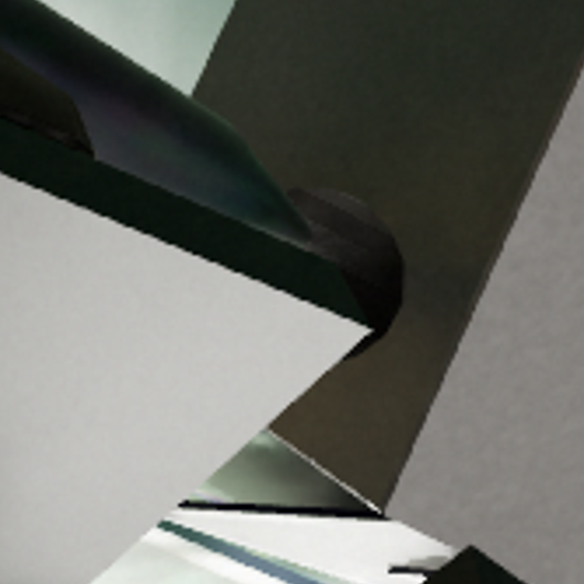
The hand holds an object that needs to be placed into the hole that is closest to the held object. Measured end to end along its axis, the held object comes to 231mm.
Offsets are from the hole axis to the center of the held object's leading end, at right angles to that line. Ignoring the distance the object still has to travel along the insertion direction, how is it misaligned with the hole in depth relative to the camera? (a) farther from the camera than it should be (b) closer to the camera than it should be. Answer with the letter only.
b

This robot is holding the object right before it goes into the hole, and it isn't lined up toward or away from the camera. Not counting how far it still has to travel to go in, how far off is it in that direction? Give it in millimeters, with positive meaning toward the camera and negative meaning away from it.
+2.3 mm

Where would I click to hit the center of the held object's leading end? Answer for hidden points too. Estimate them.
(294, 232)

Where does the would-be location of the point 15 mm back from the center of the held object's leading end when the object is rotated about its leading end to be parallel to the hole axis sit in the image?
(212, 190)

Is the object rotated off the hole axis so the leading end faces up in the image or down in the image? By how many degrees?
0°

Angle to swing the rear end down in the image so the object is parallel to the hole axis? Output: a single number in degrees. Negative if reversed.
0

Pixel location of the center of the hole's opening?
(308, 272)

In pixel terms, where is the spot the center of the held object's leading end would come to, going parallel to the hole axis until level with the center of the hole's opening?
(330, 250)

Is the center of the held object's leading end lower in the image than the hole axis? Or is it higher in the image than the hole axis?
Higher

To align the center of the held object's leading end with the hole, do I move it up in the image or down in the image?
Down

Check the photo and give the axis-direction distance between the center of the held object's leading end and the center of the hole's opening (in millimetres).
6.6
